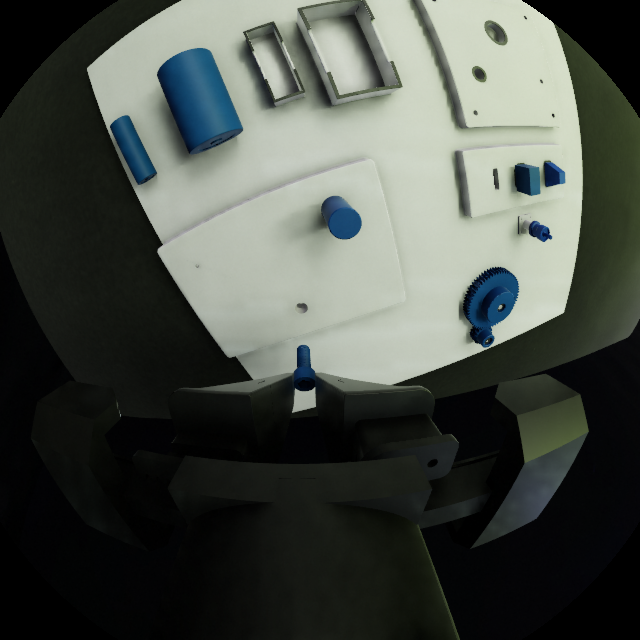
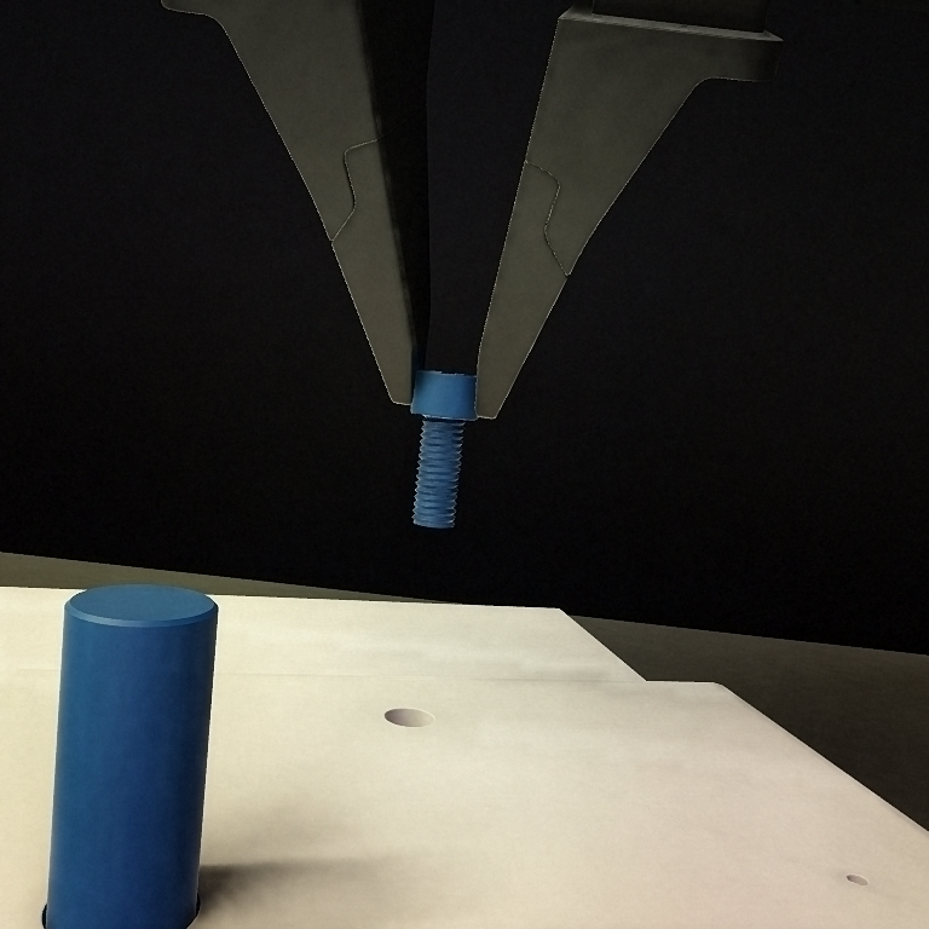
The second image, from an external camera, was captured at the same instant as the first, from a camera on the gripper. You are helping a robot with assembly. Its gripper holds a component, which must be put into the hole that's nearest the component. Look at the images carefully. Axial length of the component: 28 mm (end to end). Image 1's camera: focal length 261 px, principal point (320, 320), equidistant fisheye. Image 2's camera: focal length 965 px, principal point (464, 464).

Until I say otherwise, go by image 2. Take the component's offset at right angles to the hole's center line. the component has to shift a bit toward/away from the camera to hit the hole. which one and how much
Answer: toward, 7.9 mm

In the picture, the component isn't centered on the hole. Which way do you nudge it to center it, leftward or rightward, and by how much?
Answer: Leftward, 0.8 mm
